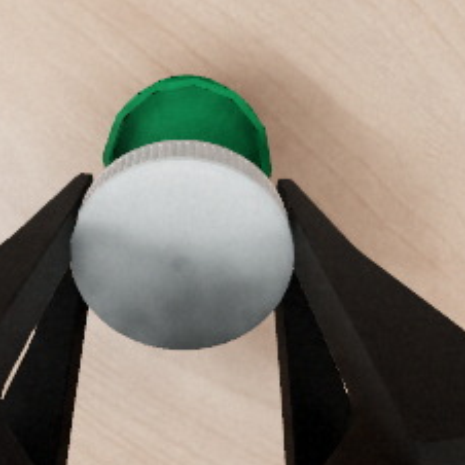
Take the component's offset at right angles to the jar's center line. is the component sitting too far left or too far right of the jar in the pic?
too far left

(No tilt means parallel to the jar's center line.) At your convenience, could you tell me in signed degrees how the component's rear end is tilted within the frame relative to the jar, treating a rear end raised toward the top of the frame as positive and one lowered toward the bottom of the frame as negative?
-13°

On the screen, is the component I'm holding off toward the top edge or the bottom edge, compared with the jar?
bottom
